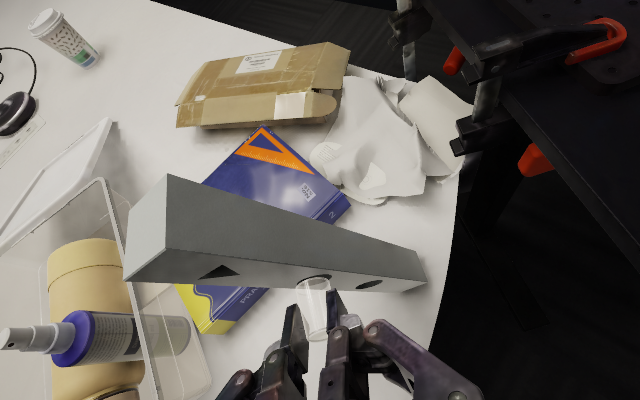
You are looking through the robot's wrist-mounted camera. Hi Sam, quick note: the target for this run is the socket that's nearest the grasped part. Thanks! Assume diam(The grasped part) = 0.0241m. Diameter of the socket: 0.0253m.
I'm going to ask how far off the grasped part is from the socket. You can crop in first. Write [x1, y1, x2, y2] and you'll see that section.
[260, 260, 360, 360]
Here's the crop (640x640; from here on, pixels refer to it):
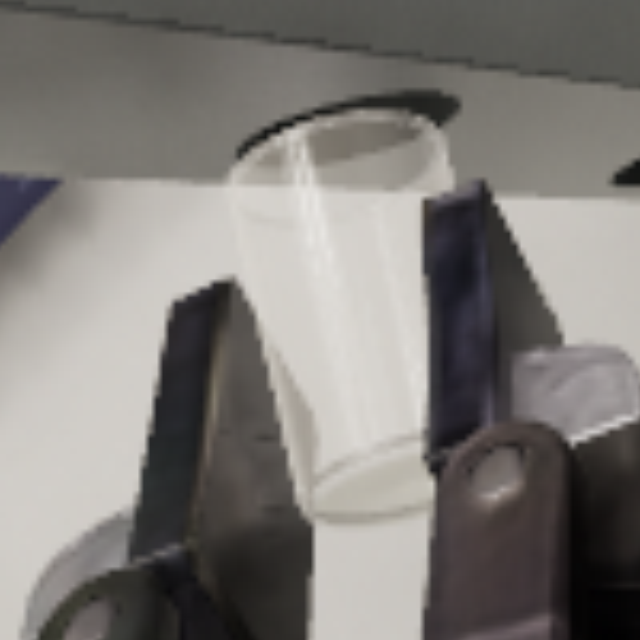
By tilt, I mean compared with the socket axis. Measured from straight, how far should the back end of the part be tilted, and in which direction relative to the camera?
13°, away from the camera
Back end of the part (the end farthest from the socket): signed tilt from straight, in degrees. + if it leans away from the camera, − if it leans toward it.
-13°
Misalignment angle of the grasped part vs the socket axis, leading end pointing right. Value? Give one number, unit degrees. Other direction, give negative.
-1
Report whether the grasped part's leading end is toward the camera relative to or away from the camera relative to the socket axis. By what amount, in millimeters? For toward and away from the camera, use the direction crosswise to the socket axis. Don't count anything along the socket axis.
Unclear from this view: probably between 5.0 mm toward and 8.0 mm away. I'd look again from closer, or from another side.
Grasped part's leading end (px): x=336, y=167
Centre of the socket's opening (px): x=348, y=131
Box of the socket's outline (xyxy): [234, 91, 460, 169]
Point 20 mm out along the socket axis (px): x=389, y=318
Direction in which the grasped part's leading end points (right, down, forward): [-0.23, -0.72, 0.66]
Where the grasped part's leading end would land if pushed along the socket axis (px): x=329, y=136
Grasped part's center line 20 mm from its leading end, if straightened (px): x=376, y=357
